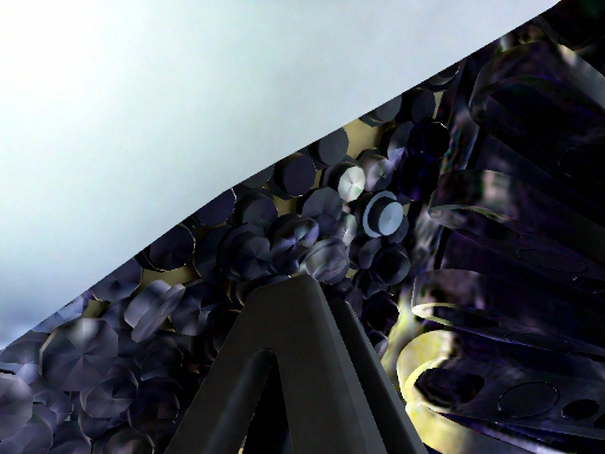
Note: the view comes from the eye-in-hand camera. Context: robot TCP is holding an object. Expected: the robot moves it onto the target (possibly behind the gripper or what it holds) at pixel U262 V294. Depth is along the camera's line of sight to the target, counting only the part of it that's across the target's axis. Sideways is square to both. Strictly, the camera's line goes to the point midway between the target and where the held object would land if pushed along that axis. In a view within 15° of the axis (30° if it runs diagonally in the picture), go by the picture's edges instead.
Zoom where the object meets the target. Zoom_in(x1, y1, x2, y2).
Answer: zoom_in(210, 240, 340, 370)
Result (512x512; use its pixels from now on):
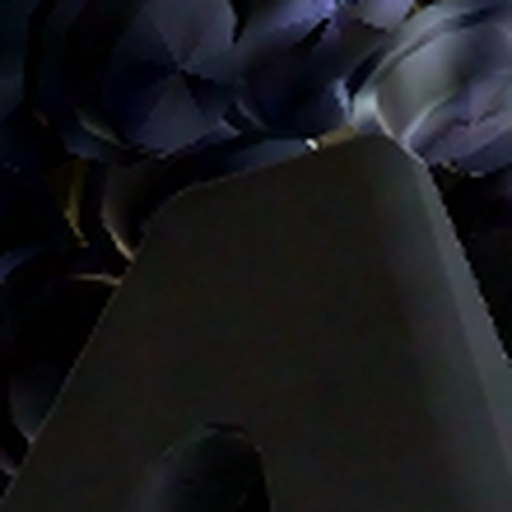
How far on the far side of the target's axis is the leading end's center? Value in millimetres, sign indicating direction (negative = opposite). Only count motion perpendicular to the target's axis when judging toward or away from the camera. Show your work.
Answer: Leading end at [239, 235], target at [206, 213]
Gap along the axis ≈ 7.0 mm
Pushed straight on, it lands at [174, 181]
Its miss has a component of 45.1 px nearer to the camera
Scale that way ≈ 12.48 px/mm
Offset = 45.1 / 12.48 = 3.6 mm
So: -3.6
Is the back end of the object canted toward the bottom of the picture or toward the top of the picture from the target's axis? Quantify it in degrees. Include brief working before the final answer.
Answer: Leading end at [239, 235]
10 mm back along its center line: [342, 331]
If it were straight, that would be at [345, 324]
The difference has a component of 7.5 px toward the bottom of the picture
At about 19.91 px/mm, that's 7.5 / 19.91 = 0.4 mm
Its back end leans asin(0.4 / 10) = 2° that way, so its leading end points toward the top of the picture
So: Down, 2°
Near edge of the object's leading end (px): [172, 179]
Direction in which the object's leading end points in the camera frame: [-0.58, -0.37, 0.73]
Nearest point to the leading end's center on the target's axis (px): [271, 268]
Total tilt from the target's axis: 2°
